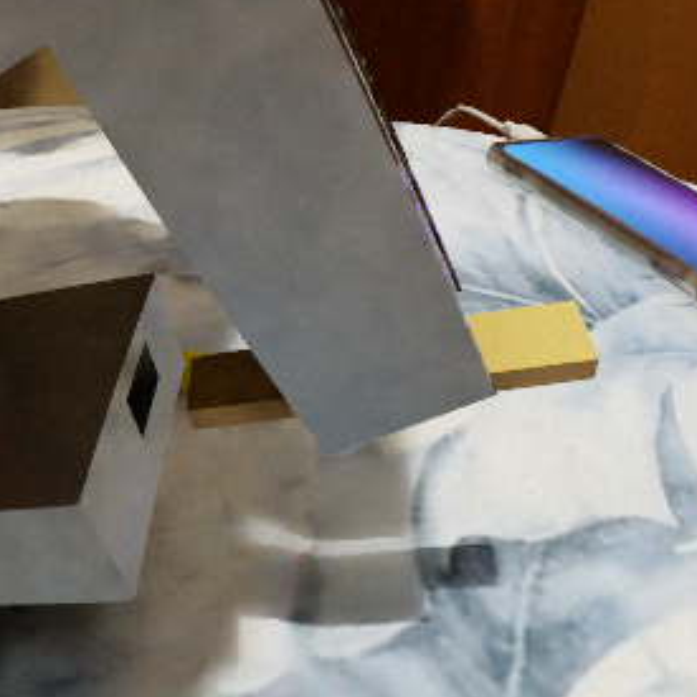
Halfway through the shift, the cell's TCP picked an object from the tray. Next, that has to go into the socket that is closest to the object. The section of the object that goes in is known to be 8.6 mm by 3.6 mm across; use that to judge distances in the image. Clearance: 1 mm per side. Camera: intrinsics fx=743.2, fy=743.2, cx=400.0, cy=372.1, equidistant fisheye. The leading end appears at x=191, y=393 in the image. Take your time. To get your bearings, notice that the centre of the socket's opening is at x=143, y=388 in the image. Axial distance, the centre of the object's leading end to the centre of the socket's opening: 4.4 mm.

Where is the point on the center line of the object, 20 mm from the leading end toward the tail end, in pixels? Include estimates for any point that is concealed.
x=363, y=369
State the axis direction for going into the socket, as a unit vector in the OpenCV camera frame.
[-0.99, 0.12, 0.00]
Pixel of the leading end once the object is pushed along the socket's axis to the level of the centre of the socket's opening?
x=155, y=397
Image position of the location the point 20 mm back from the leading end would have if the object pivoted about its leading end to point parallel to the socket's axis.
x=364, y=372
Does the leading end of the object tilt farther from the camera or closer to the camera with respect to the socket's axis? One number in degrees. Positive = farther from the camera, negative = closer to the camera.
-4
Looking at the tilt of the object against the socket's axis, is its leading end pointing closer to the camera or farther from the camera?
closer
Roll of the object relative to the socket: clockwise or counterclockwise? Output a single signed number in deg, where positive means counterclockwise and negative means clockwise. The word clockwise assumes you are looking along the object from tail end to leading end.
12
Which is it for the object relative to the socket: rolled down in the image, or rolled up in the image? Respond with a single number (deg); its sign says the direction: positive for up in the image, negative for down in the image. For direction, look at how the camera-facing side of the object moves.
-12
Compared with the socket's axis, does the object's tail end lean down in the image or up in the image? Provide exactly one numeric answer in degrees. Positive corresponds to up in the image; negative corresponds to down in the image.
1
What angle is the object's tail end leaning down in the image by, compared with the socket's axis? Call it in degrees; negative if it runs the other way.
-1
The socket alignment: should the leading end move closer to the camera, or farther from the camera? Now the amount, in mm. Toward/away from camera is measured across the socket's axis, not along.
4 mm closer
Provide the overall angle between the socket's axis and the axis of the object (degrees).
4
